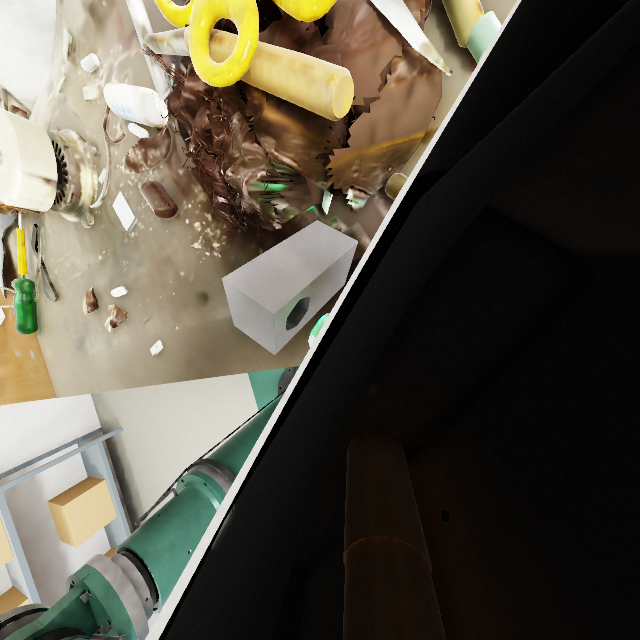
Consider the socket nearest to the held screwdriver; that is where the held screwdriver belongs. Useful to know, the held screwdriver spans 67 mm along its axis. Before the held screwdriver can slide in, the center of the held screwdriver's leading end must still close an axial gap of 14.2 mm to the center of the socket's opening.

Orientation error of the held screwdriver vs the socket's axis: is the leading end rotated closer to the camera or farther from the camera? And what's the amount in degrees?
2.2 degrees closer

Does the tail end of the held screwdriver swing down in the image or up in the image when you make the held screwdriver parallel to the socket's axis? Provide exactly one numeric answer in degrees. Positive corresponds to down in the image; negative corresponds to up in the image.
-0.8

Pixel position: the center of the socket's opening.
[298, 313]

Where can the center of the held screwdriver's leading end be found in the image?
[316, 326]

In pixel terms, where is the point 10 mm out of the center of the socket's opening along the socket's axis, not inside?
[311, 322]

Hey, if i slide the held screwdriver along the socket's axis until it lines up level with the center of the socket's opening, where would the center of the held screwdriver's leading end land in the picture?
[298, 314]

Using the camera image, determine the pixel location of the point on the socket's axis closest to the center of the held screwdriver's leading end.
[316, 325]
